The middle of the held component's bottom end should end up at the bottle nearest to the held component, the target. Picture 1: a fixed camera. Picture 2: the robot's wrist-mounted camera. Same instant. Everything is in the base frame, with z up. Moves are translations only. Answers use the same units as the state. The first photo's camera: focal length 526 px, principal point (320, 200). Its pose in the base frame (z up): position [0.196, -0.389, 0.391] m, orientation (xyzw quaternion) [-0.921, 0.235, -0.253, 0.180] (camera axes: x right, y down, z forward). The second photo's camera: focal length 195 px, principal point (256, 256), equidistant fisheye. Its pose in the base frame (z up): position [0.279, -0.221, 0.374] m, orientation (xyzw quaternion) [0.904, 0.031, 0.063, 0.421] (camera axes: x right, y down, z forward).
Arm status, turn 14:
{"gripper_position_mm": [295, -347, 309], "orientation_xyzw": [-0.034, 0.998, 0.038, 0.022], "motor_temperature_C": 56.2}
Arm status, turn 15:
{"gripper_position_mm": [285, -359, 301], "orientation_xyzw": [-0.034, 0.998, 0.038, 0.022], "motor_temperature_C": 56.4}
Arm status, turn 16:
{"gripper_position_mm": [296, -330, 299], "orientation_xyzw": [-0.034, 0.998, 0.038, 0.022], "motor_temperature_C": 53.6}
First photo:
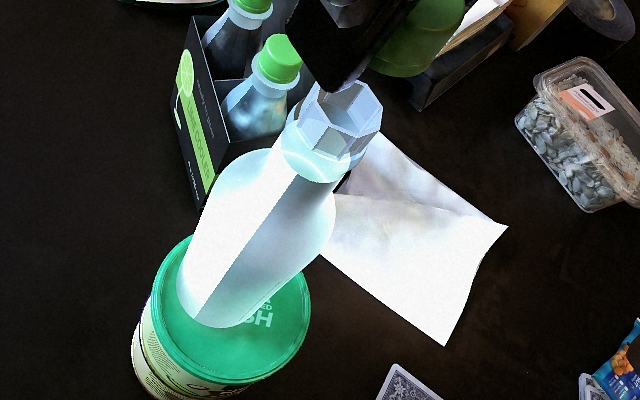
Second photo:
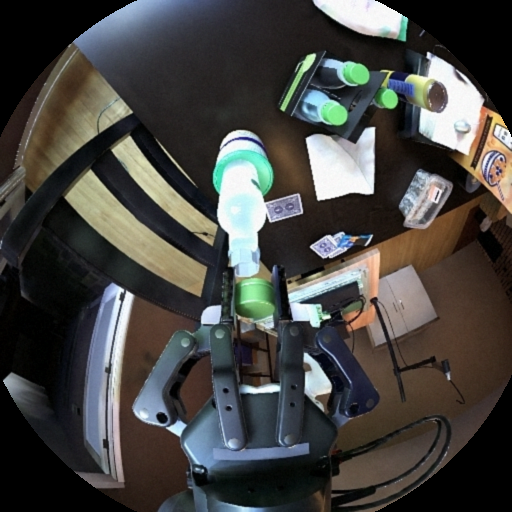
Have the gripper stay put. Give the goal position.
[296, -330, 299]
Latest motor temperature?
53.6 C
